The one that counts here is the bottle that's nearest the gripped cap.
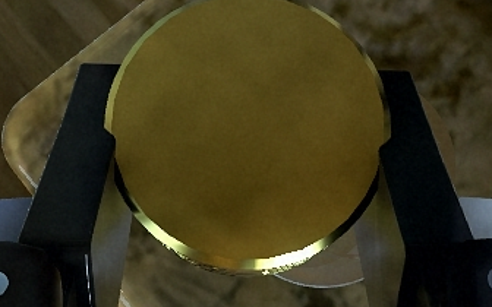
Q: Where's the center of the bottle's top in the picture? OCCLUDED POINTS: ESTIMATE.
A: [362, 164]
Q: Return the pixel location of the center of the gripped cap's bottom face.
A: [246, 152]
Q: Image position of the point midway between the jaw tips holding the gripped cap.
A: [245, 123]
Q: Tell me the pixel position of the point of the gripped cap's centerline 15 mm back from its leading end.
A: [248, 127]
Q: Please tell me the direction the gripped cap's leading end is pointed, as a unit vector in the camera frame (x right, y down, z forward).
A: [-0.03, 0.31, 0.95]
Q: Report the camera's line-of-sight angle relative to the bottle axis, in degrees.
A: 9°
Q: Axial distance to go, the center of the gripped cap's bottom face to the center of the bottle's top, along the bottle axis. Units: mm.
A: Unclear when looking along the axis: probably 15 to 29 mm. A look from the side would settle it.
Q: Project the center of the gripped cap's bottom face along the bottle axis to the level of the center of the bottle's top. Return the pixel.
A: [247, 163]
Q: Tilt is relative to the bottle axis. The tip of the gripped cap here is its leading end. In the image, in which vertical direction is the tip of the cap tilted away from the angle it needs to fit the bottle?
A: Down
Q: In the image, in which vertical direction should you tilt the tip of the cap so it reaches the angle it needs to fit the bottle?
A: Up
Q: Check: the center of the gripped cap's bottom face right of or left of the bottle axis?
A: Left
